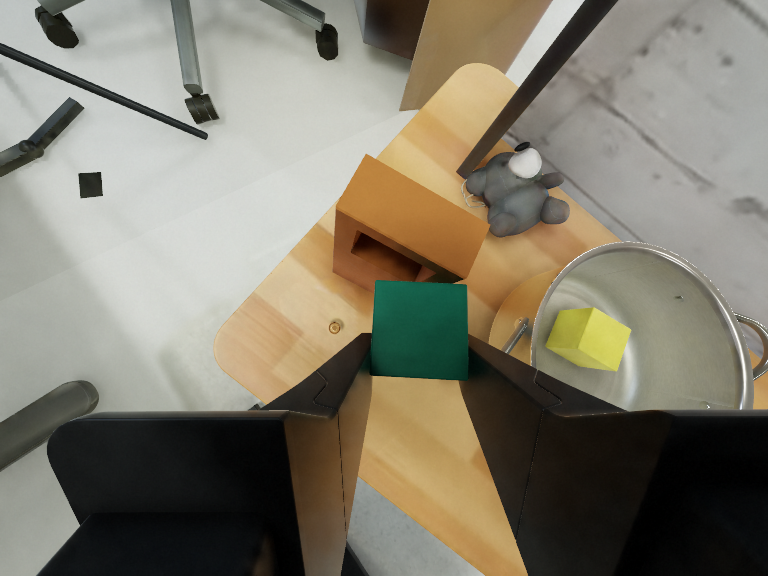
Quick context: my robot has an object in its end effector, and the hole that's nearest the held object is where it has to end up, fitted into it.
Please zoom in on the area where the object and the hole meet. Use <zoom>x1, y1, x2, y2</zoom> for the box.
<zoom>270, 130, 580, 440</zoom>
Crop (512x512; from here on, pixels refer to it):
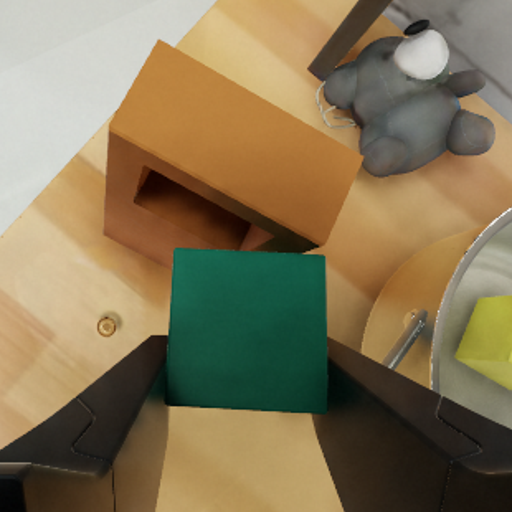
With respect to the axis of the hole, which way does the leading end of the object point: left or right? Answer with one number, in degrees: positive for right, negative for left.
-23
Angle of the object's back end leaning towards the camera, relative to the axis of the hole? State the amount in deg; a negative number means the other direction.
+2
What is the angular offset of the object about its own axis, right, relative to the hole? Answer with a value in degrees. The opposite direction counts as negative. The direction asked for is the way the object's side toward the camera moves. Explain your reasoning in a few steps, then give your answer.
Across its leading end, its midline runs from [175, 264] to [309, 270]
Matched to the hole, that would run from [176, 260] to [304, 273]
So it's rolled about 12° left
Answer: -12
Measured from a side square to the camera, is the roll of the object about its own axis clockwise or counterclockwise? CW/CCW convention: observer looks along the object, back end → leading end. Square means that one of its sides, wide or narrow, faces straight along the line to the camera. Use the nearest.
Clockwise
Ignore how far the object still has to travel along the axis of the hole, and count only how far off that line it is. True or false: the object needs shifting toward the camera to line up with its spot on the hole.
False
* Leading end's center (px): [242, 267]
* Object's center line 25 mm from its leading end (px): [239, 384]
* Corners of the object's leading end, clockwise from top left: [173, 246], [326, 254], [295, 283], [177, 277]
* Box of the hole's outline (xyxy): [133, 164, 275, 257]
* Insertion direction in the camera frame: [0.44, -0.88, 0.20]
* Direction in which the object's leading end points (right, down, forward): [0.05, -0.97, 0.24]
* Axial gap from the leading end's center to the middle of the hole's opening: 7.1 mm
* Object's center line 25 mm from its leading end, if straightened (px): [192, 372]
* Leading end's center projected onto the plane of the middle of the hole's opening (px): [255, 239]
